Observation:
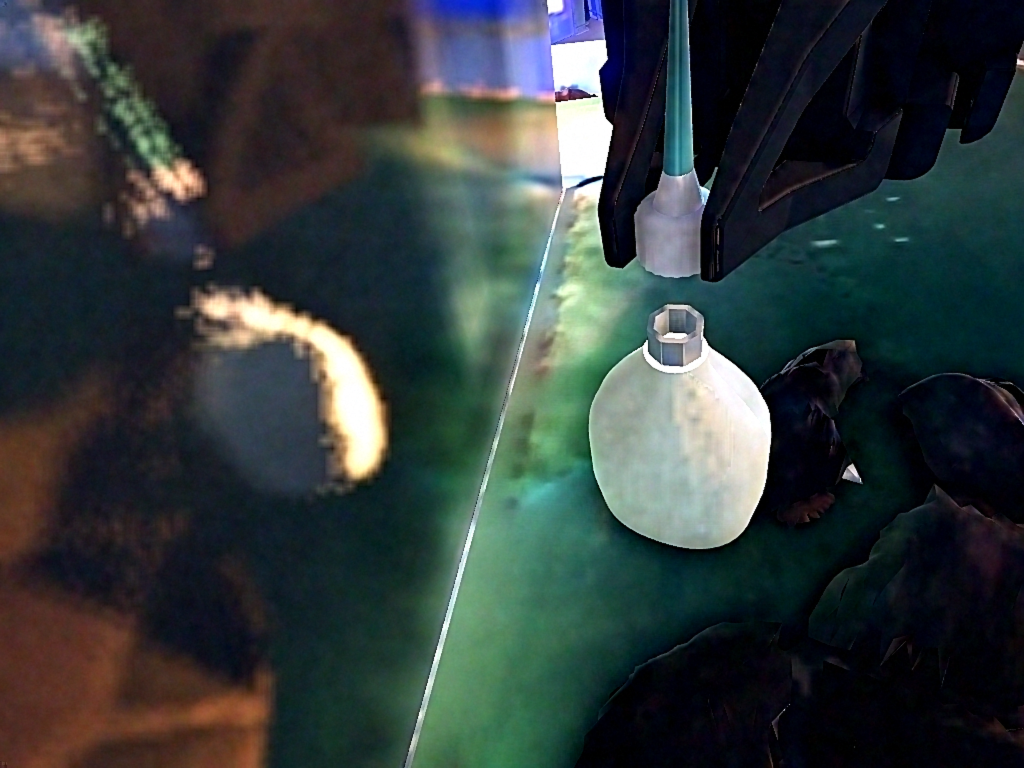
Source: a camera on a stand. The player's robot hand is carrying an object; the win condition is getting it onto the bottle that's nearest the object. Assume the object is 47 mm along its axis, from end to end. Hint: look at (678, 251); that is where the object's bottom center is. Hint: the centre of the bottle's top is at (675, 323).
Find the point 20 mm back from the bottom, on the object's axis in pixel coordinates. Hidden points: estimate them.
(678, 160)
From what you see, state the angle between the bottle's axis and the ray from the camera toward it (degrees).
45
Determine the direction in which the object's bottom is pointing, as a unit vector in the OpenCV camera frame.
[0.20, 0.63, 0.75]
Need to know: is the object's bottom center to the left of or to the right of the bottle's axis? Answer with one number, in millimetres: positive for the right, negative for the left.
0.7
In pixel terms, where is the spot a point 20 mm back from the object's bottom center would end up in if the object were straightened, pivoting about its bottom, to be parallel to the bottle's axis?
(677, 160)
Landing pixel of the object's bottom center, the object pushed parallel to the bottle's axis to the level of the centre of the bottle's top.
(678, 314)
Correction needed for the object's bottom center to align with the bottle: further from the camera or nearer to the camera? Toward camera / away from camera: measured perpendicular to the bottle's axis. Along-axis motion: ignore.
Nearer
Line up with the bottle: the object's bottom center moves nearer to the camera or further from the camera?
Nearer
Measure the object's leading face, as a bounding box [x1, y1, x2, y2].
[636, 226, 721, 279]
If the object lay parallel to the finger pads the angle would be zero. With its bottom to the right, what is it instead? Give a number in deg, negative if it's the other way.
-1
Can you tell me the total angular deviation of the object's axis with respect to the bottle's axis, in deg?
0
